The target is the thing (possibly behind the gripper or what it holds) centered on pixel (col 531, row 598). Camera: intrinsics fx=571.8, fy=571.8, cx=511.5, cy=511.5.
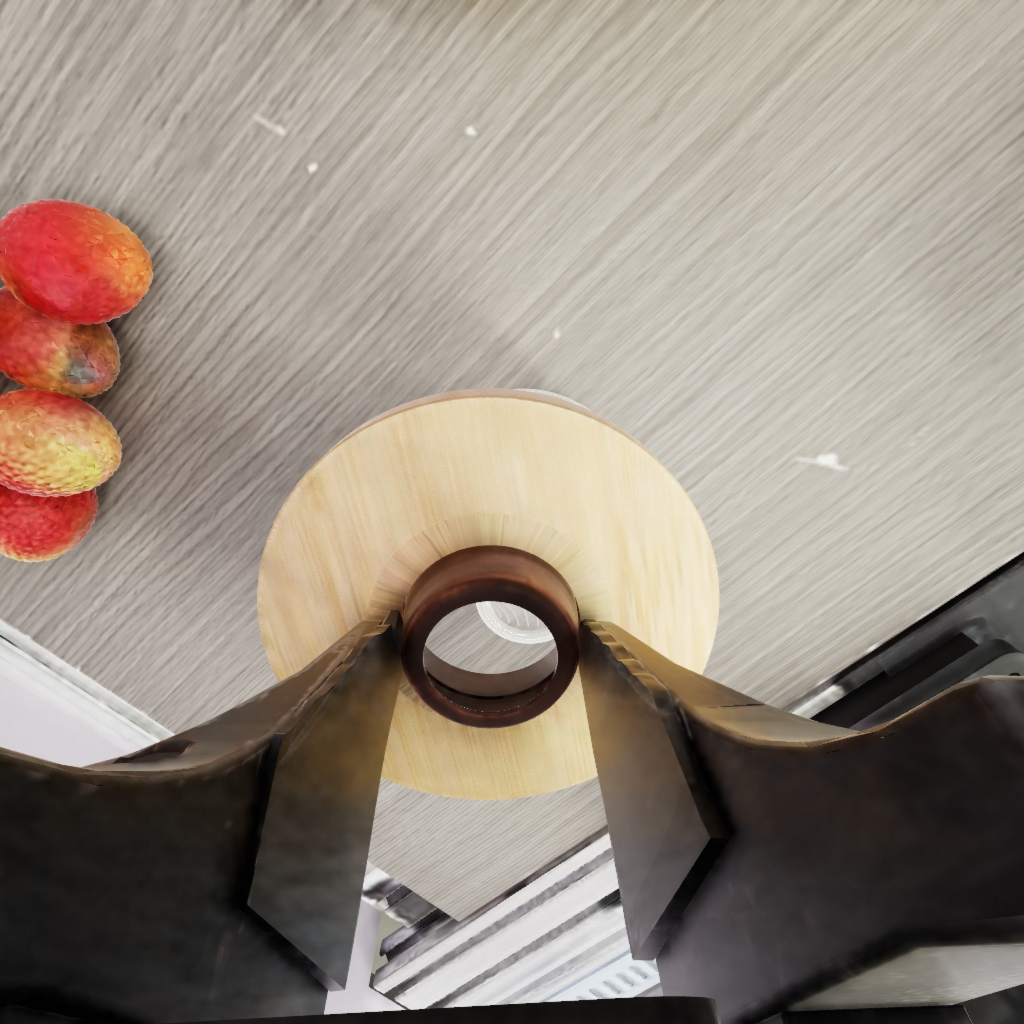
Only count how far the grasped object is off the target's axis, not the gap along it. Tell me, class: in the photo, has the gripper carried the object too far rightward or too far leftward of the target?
It has carried it too far leftward.
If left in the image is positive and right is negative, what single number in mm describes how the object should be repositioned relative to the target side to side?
-12 mm
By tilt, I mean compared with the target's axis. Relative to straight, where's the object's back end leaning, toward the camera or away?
It's leaning toward the camera.
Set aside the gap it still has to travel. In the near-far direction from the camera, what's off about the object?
It's too near the camera.
